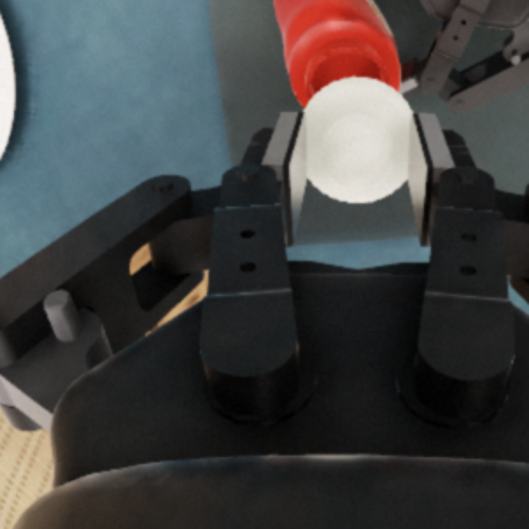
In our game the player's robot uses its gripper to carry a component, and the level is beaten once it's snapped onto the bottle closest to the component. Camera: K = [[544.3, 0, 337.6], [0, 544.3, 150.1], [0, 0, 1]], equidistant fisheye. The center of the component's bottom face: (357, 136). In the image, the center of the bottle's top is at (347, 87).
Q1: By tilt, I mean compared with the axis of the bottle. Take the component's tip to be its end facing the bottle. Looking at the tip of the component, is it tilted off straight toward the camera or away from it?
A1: Away
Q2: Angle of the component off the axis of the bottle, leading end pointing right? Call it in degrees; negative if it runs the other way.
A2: 2
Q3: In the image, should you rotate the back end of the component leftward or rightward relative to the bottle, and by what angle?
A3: Rightward, 2°
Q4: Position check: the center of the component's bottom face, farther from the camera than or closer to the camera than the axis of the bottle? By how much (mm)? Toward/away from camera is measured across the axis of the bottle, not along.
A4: Farther, 9.4 mm
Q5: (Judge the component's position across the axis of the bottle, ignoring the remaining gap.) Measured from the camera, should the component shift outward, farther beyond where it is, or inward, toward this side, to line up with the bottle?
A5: Inward
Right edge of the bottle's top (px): (389, 79)
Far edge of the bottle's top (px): (355, 125)
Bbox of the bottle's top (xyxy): [305, 46, 389, 126]
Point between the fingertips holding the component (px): (357, 152)
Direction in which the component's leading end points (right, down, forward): [0.04, -0.22, 0.98]
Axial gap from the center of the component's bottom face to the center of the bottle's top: 21.9 mm
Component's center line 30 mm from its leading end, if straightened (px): (366, 180)
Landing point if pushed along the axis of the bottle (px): (353, 111)
